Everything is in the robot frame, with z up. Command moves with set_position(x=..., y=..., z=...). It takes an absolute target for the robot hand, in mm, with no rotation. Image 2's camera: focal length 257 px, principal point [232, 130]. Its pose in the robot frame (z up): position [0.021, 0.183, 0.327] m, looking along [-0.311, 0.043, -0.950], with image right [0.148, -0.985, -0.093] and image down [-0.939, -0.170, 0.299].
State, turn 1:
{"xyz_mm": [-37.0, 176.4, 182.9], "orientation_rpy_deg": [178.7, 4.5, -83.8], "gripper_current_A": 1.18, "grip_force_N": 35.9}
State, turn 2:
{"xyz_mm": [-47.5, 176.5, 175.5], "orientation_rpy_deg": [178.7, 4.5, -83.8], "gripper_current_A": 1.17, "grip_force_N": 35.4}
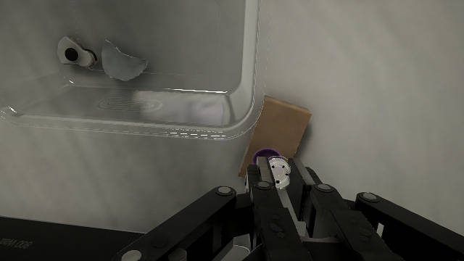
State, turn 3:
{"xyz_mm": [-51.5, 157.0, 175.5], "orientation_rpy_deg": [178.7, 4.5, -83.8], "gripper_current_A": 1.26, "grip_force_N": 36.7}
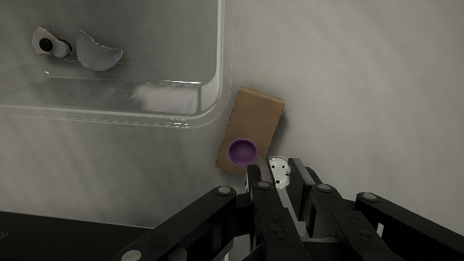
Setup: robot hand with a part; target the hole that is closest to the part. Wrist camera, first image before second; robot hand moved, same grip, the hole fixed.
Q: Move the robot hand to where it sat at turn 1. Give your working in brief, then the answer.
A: Now at [-51.5, 157.0, 175.5]
Move by [14.5, 19.4, 7.4]
x: -51.5 + 14.5 = -37.0
y: 157.0 + 19.4 = 176.4
z: 175.5 + 7.4 = 182.9
=> set_position(x=-37.0, y=176.4, z=182.9)
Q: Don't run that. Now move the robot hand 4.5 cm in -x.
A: set_position(x=-96.5, y=157.0, z=175.5)
